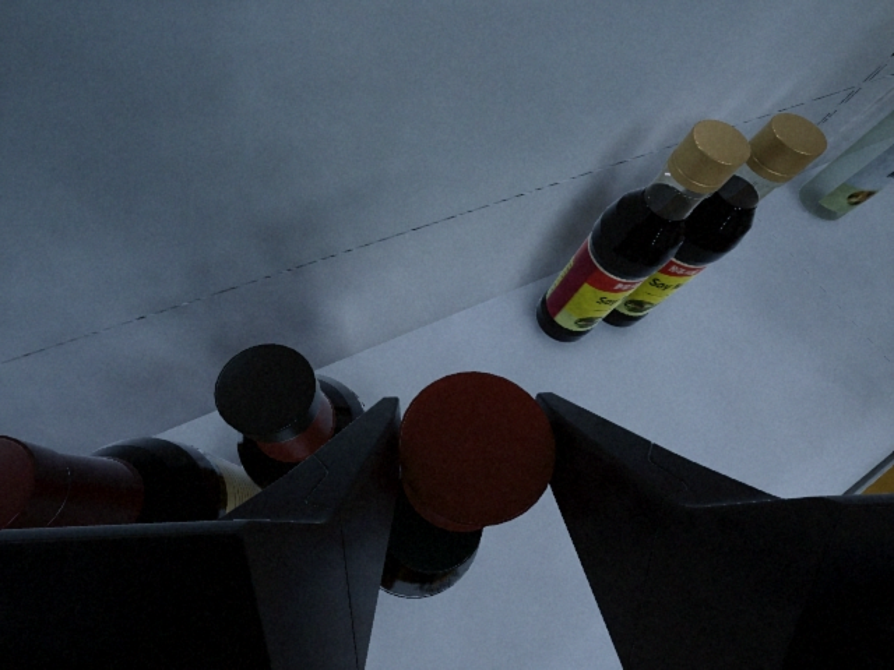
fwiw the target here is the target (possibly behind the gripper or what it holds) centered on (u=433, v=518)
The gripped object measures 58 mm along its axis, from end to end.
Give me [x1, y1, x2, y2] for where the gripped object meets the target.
[230, 290, 560, 620]
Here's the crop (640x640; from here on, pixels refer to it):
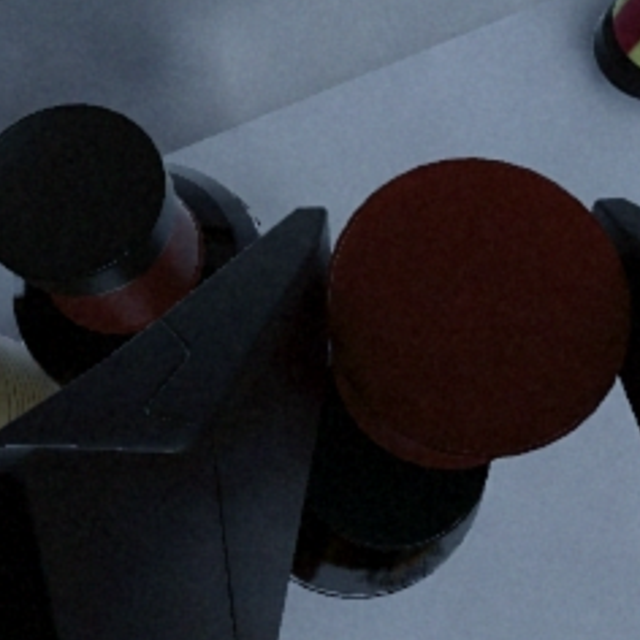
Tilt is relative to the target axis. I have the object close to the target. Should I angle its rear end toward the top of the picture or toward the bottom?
Top
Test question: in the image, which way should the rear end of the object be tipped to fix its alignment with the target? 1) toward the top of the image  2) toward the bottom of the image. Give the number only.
1
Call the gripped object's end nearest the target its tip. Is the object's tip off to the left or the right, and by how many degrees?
The right, 6°
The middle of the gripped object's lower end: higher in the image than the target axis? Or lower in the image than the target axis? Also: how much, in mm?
Higher, 14.7 mm
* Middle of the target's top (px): (393, 443)
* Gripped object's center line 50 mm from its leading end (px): (478, 311)
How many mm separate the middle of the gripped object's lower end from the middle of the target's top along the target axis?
Can't tell exactly from nearly end-on: about 0 to 15 mm. A look from the side would settle it.
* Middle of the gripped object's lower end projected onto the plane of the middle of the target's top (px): (440, 352)
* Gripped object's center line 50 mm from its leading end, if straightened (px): (519, 293)
